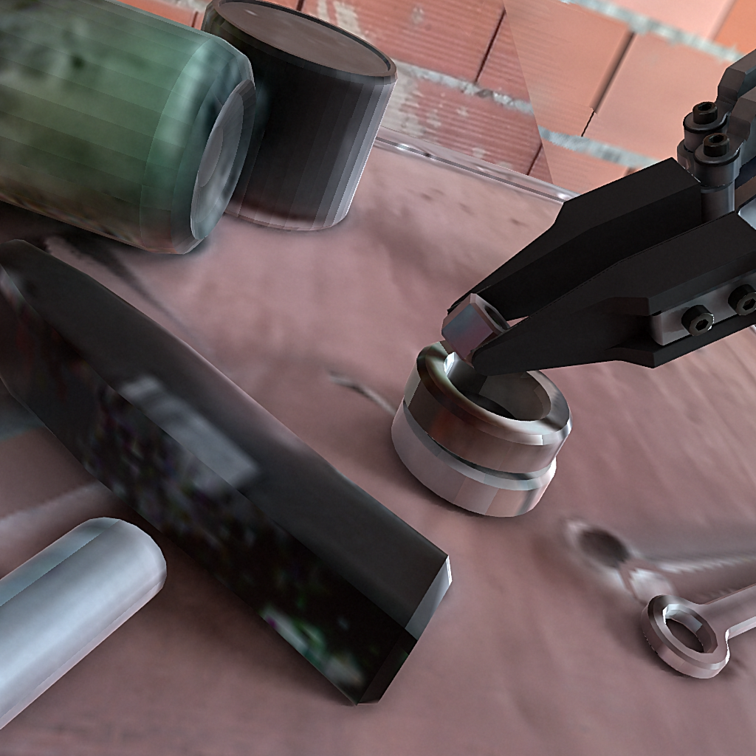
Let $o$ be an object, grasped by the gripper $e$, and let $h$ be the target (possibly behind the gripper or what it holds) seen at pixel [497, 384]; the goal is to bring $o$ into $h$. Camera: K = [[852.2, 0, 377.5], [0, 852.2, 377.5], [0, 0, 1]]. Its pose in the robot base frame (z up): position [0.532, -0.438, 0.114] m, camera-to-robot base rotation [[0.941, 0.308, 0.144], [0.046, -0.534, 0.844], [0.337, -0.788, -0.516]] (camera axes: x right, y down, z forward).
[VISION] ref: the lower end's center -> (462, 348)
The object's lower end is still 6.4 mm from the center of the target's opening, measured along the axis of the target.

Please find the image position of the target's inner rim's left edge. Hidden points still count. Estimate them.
(446, 359)
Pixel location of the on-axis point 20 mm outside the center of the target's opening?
(536, 310)
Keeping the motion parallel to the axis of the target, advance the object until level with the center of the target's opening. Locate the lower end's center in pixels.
(451, 372)
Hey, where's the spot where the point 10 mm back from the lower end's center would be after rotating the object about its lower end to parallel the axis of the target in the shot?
(480, 310)
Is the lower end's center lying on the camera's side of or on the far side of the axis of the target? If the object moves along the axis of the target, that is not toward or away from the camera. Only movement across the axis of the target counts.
Camera's side
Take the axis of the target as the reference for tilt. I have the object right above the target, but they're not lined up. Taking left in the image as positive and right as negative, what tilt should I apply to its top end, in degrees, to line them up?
20°
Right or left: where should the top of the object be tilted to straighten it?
left
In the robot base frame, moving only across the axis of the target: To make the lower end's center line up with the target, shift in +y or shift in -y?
+y
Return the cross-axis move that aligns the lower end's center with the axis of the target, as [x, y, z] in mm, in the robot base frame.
[11.3, 1.5, 0.0]
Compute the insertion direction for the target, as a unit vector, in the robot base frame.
[0.00, 0.00, -1.00]
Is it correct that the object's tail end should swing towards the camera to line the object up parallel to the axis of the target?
Yes
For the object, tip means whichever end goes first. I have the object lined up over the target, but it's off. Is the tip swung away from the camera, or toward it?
Toward the camera.
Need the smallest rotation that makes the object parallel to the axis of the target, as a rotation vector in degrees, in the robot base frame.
[5, -23, 0]
